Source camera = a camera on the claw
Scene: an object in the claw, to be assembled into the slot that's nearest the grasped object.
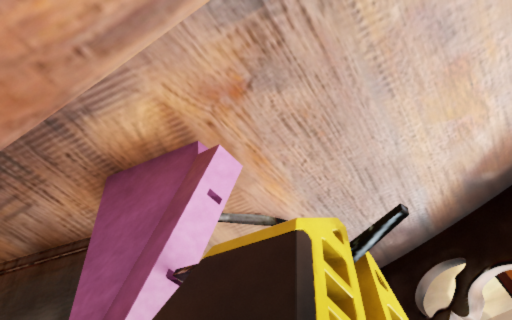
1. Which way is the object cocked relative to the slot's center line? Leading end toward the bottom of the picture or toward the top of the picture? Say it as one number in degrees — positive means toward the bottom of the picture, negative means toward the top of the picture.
+1

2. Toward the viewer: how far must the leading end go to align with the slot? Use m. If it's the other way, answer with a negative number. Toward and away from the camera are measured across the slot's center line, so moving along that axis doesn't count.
+0.001

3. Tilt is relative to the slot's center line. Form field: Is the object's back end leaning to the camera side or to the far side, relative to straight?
The back end leans 6° to the camera side.

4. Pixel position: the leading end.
[180, 277]

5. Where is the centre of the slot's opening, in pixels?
[174, 277]

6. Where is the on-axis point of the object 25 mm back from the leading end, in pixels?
[202, 275]

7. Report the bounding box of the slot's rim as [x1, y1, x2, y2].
[164, 268, 184, 287]

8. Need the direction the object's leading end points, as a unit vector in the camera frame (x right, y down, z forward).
[-0.60, 0.29, 0.74]

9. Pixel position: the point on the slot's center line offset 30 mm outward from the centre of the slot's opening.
[207, 275]

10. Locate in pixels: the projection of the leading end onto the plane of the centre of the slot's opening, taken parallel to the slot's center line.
[175, 277]
